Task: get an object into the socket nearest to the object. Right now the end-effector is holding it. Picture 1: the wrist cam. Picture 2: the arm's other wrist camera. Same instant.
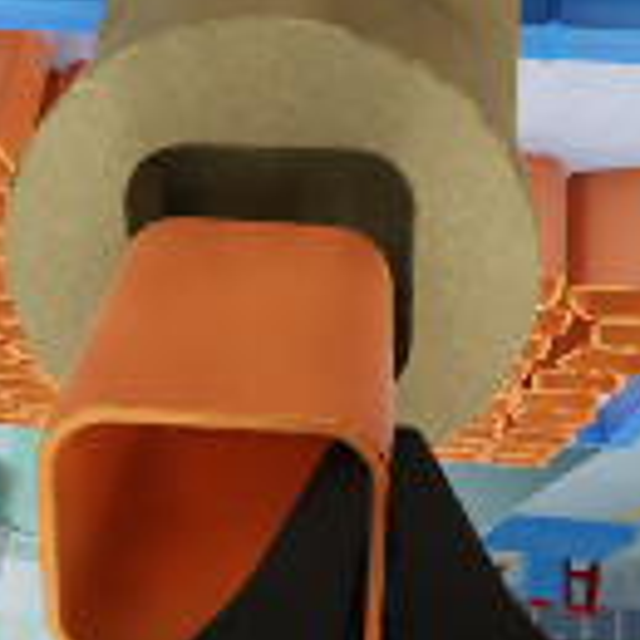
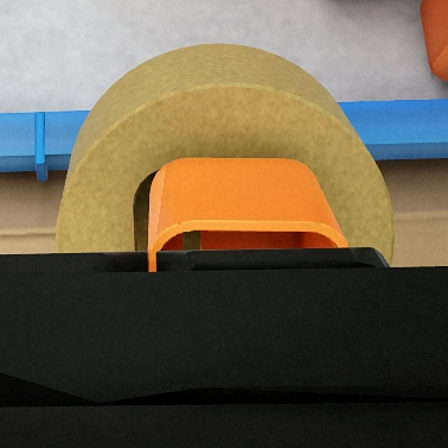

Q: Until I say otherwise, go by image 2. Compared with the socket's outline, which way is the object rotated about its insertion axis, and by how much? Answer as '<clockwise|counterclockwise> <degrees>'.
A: clockwise 2
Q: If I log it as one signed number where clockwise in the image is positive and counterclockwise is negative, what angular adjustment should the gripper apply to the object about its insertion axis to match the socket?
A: -2°
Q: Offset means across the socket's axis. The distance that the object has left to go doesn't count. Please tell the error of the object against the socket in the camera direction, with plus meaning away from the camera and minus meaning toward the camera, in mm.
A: -4.8 mm
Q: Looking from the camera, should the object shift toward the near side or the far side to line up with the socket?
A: Far side
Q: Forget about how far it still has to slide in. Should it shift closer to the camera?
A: No
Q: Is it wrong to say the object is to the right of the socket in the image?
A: No
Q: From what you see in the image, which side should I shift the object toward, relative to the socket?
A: The left
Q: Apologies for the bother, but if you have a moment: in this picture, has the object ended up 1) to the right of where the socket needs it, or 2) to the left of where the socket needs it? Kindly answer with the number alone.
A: 1
